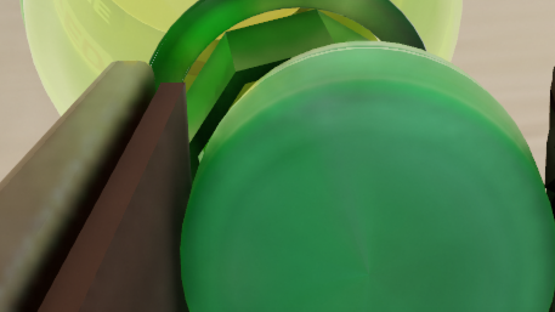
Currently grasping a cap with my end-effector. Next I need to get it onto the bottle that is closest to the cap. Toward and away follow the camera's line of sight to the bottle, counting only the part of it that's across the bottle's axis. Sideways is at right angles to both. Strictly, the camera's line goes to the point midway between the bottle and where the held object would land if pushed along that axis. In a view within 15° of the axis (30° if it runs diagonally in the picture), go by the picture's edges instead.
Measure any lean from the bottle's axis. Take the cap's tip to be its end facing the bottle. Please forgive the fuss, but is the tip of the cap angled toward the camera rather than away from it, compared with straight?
No
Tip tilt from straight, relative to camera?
10° away from the camera.
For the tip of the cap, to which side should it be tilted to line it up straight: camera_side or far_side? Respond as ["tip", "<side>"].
["tip", "camera_side"]
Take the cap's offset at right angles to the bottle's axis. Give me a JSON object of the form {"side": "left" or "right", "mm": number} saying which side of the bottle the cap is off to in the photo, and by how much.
{"side": "right", "mm": 3.6}
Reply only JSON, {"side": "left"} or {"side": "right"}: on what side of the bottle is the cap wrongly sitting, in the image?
{"side": "right"}
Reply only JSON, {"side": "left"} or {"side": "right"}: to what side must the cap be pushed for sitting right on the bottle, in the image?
{"side": "left"}
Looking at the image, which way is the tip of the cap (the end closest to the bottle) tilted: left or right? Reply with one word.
right
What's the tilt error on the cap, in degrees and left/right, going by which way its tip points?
9° right
